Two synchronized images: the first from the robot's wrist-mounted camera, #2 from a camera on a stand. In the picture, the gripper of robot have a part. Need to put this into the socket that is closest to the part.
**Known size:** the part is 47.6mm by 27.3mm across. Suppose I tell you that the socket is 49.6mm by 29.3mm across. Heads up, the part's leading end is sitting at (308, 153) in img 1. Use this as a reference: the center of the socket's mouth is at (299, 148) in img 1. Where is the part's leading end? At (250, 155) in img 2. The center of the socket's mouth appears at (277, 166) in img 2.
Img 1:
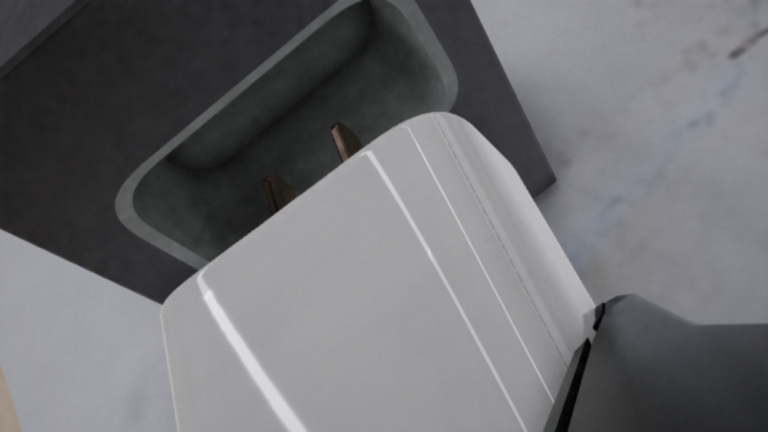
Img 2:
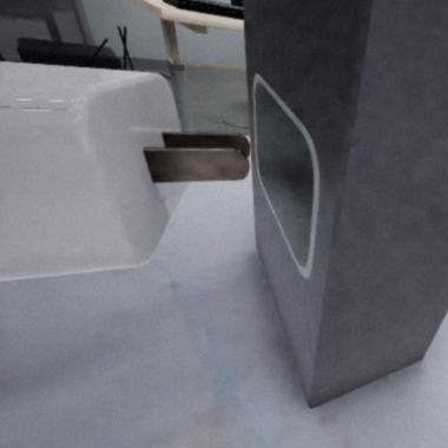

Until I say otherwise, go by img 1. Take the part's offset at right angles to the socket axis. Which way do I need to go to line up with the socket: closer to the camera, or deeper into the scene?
Deeper into the scene.
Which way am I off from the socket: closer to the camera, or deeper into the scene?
Closer to the camera.
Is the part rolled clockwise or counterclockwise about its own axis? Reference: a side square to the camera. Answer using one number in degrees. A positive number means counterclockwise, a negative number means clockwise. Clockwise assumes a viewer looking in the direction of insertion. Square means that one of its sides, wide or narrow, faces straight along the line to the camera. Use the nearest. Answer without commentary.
27
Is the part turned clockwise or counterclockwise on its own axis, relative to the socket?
counterclockwise
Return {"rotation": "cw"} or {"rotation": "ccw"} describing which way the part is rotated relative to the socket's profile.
{"rotation": "ccw"}
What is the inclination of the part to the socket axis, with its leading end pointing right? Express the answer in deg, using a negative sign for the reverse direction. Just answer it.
9
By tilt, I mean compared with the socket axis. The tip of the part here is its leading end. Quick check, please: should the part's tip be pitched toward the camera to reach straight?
No
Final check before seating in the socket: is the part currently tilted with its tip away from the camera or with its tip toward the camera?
It is tilted with its tip 6° toward the camera.
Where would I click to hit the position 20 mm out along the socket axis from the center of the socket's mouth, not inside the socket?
(350, 233)
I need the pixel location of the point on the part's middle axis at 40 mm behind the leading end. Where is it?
(400, 410)
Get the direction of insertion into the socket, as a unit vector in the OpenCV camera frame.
[-0.44, -0.65, 0.62]
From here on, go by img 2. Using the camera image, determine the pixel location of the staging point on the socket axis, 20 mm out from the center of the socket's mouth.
(177, 169)
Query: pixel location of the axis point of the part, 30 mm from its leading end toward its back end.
(74, 155)
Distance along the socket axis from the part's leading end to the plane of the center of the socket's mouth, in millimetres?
6 mm
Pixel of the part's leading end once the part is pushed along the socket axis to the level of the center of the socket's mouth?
(279, 154)
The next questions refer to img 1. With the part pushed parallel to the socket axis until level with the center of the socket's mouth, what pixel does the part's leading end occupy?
(293, 129)
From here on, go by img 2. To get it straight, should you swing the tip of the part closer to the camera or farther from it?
farther
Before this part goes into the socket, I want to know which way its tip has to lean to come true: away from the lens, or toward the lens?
Away from the lens
